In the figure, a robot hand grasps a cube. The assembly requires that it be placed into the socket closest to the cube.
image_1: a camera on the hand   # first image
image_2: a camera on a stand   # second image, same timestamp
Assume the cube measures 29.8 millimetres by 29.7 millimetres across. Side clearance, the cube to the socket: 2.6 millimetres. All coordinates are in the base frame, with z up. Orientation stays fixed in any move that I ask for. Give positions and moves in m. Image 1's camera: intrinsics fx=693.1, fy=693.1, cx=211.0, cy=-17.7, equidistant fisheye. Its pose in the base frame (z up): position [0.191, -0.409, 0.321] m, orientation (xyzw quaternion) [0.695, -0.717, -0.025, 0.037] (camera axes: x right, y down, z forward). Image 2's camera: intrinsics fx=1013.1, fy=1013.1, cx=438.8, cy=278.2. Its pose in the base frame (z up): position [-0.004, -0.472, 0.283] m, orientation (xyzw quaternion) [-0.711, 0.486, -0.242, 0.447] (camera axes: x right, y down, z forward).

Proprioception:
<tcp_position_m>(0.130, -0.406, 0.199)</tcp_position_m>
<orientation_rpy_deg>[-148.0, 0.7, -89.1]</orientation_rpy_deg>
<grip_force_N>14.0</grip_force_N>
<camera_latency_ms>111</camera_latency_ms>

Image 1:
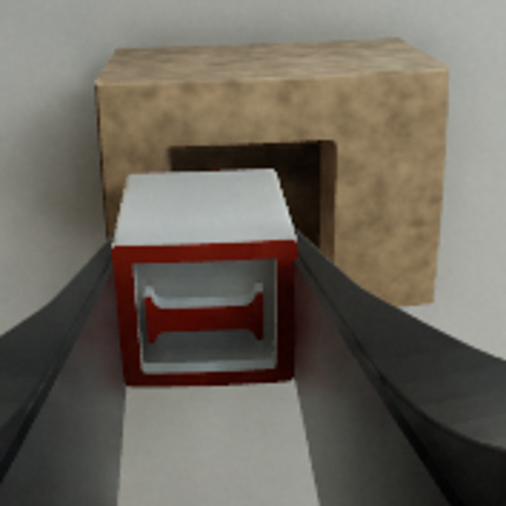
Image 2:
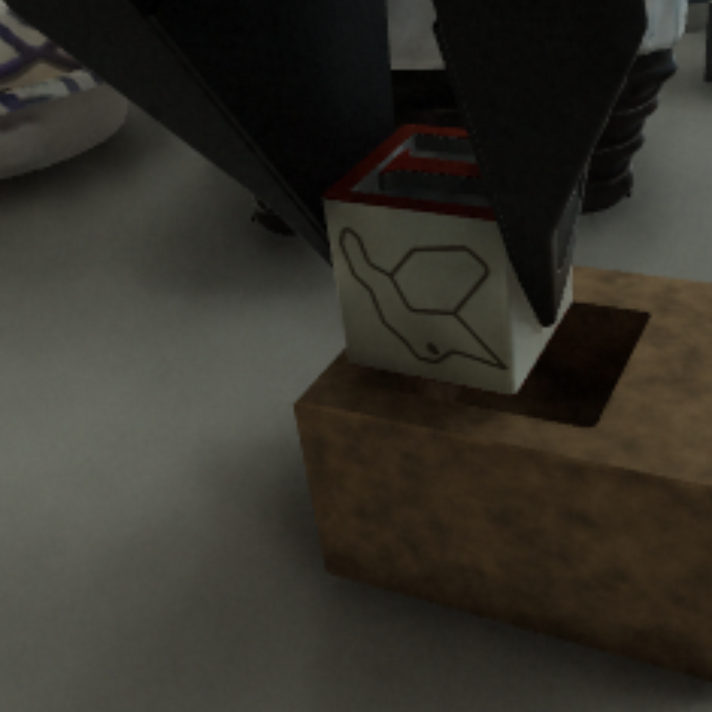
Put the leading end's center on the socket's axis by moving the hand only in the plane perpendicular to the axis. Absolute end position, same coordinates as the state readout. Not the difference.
(0.132, -0.416, 0.199)
